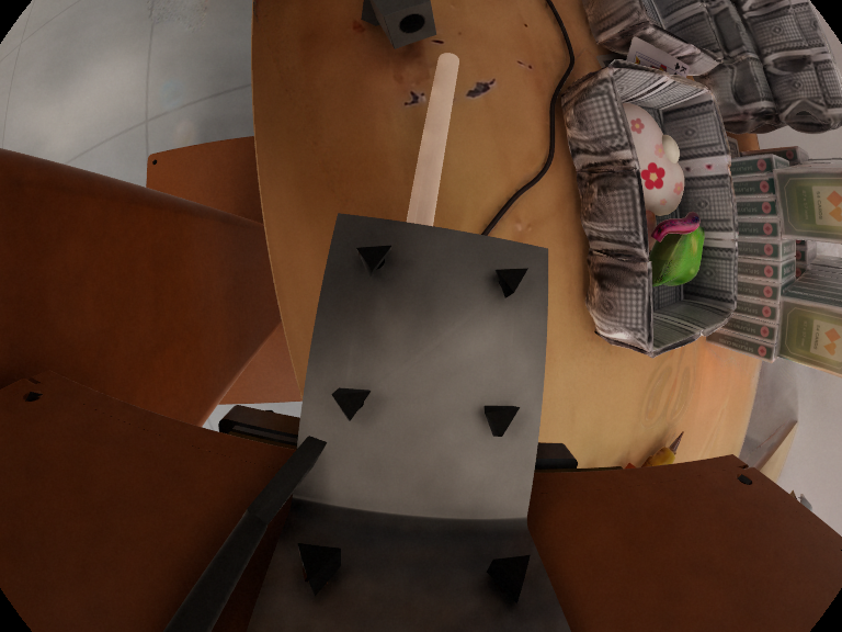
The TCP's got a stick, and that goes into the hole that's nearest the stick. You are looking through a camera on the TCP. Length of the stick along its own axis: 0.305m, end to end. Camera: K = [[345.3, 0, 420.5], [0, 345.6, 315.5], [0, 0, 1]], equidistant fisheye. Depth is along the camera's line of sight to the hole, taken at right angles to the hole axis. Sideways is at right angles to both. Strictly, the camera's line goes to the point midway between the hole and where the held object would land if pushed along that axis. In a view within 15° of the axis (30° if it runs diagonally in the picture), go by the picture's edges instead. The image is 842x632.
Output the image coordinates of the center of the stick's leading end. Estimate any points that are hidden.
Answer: (448, 59)
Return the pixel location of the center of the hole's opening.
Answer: (412, 23)
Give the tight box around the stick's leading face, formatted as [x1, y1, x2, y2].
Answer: [438, 52, 459, 66]
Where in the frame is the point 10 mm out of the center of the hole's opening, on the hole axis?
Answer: (418, 33)
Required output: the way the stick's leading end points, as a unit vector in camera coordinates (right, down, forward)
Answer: [0.13, -0.99, 0.07]
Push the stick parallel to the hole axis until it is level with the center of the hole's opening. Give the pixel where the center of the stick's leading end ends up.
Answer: (425, 25)
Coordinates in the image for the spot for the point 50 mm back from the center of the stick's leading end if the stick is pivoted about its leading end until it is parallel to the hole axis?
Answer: (490, 129)
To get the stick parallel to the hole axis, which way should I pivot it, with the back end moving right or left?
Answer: Right
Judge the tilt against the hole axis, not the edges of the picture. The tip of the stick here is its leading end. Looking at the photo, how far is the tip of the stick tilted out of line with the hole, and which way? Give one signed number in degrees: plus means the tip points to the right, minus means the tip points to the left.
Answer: 25°
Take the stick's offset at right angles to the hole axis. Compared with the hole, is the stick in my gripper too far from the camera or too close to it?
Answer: It's too far from the camera.
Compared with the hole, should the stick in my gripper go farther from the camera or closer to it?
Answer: It should go closer to the camera.
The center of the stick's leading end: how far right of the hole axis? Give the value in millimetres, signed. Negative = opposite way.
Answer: 5.8
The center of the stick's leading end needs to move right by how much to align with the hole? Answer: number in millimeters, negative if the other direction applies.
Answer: -5.8
